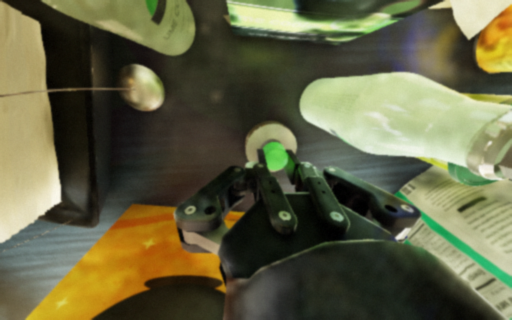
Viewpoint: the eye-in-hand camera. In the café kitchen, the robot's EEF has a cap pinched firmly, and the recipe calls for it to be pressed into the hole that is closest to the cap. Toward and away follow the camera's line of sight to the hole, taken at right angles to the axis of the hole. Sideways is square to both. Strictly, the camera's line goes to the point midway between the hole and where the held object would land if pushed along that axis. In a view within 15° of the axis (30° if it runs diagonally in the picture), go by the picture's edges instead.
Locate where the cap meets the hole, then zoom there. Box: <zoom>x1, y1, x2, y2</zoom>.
<zoom>220, 90, 320, 190</zoom>
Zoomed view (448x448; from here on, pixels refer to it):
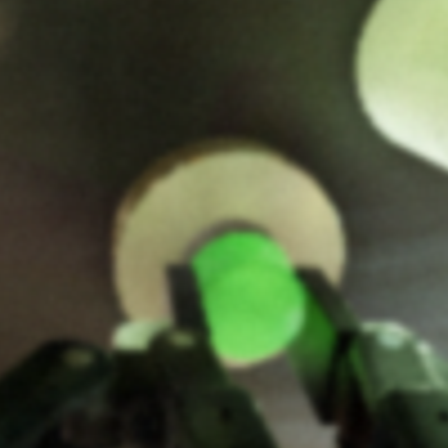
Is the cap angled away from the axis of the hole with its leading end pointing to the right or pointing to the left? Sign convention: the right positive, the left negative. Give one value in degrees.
2
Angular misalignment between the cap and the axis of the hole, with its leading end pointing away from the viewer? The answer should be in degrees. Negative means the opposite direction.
-2
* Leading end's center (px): (237, 279)
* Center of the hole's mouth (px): (230, 267)
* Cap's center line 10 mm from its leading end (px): (244, 297)
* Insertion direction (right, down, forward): [-0.09, -0.43, 0.90]
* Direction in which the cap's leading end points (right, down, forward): [-0.08, -0.47, 0.88]
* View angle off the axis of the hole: 24 degrees
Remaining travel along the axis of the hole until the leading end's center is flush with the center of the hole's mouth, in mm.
Unclear from this far: roughly 0 to 14 mm. A closer look would settle it.
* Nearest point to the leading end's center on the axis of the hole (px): (238, 285)
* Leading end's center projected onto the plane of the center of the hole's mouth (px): (228, 262)
